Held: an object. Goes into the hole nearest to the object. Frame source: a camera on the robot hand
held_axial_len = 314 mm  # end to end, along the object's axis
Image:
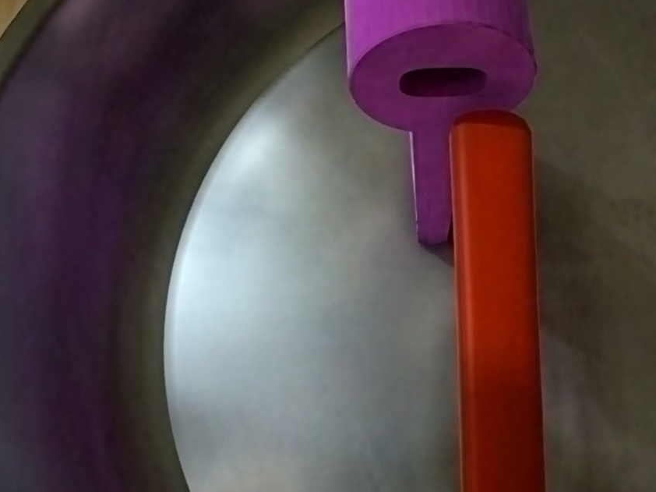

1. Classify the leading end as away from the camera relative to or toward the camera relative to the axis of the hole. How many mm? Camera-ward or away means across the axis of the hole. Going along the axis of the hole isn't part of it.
3.1 mm away
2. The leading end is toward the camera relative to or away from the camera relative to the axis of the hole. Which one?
away
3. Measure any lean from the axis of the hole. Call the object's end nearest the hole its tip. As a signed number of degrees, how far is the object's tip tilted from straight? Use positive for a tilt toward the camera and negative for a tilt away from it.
-4°
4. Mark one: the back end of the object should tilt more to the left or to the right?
right
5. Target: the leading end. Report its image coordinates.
[489, 114]
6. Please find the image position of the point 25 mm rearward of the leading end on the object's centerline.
[493, 217]
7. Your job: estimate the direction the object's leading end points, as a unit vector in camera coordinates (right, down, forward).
[-0.03, -0.81, 0.58]
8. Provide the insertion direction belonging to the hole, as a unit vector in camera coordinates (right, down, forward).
[-0.10, -0.85, 0.52]
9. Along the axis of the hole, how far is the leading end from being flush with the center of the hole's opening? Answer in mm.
7.2 mm
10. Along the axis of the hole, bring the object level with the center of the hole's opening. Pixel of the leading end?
[486, 86]
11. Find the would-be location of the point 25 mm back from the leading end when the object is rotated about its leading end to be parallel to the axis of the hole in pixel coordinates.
[503, 221]
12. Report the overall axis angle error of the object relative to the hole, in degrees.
6
